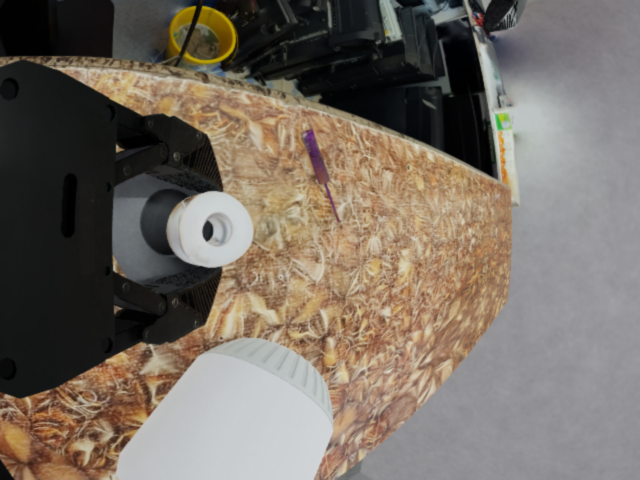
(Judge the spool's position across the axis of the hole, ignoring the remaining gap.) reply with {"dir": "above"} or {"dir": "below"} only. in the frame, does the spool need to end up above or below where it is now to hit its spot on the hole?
{"dir": "above"}

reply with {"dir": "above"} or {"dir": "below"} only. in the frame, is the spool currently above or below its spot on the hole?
{"dir": "below"}

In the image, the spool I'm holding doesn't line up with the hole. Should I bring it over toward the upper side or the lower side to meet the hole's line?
upper

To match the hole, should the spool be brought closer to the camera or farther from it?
Closer

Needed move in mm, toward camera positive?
18.4 mm

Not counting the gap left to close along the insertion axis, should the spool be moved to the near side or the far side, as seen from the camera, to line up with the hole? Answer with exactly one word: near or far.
near
